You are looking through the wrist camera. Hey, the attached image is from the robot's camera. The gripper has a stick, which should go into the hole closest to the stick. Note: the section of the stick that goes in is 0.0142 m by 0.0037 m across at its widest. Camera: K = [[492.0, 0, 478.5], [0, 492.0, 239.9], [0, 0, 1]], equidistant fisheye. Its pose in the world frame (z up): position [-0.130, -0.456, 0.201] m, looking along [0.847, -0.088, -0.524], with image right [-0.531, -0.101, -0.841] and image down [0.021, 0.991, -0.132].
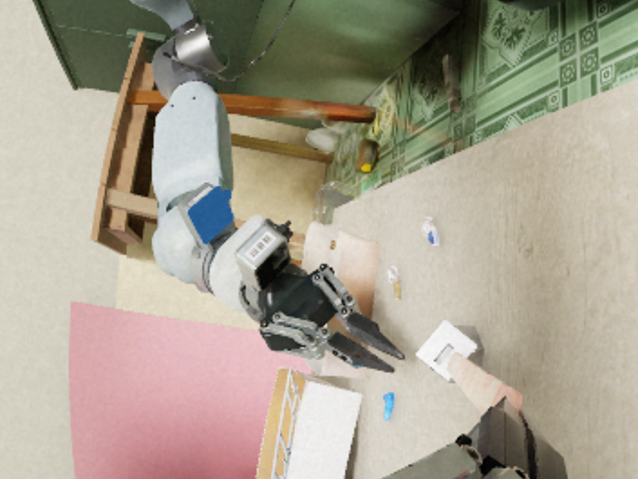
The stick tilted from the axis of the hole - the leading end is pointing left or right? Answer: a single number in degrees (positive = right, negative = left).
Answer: -5.6
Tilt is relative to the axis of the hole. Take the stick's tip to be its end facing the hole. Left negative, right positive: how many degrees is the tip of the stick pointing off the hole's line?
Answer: -5.6°
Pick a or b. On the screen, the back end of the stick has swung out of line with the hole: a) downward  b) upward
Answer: a
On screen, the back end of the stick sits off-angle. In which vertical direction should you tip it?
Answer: Up
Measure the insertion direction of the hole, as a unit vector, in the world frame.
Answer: [0.83, 0.27, -0.49]
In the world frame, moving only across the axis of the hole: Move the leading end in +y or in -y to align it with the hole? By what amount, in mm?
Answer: 4.3 mm -y
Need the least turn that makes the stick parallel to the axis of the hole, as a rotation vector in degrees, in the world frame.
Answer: [4, 6, 10]
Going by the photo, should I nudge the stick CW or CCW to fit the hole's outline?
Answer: Nudge it 15.5° CW.
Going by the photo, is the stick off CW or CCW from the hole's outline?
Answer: It's off 15.5° CCW.
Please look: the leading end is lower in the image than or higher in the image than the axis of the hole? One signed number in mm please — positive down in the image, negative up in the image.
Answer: 5.0
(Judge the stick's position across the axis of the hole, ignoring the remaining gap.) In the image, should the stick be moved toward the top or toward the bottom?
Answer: Top
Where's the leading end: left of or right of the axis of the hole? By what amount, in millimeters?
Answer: 5.8 mm right
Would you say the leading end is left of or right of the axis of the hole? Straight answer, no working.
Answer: Right
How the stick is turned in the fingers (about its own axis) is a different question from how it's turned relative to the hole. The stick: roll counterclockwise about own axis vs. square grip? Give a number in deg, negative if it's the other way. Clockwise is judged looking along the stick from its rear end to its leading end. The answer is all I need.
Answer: 14.3
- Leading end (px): [452, 361]
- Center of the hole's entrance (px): [443, 354]
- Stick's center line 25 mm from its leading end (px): [456, 365]
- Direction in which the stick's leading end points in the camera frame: [-0.15, 0.15, 0.98]
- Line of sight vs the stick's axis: 8.0°
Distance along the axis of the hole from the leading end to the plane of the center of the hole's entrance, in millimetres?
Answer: Unclear when looking along the axis: about 0 to 7 mm. A side view would help.
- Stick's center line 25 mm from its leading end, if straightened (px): [452, 356]
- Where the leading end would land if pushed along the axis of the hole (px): [452, 361]
